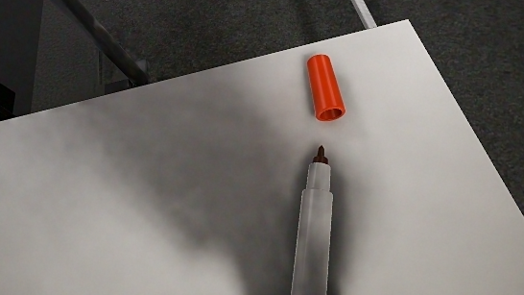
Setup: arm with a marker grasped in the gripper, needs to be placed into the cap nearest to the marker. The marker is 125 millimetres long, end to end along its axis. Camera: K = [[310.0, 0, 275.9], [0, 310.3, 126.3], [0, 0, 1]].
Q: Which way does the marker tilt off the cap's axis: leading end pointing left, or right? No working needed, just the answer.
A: Right
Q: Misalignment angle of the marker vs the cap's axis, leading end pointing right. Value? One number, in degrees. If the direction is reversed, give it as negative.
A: +15.2
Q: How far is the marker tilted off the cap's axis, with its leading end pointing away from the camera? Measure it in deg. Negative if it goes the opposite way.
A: +5.0
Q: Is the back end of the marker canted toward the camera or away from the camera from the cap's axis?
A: Toward
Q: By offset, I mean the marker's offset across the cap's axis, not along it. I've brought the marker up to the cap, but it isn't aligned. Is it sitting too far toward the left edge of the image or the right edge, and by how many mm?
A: The left edge, 8.3 mm
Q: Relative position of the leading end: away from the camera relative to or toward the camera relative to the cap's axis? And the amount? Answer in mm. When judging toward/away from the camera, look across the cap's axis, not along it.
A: Away, 1.7 mm
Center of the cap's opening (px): (330, 114)
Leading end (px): (321, 144)
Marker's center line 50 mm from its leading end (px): (313, 243)
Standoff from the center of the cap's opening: 15.4 mm
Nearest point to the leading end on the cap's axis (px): (337, 140)
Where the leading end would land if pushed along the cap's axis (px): (316, 119)
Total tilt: 16.0 deg
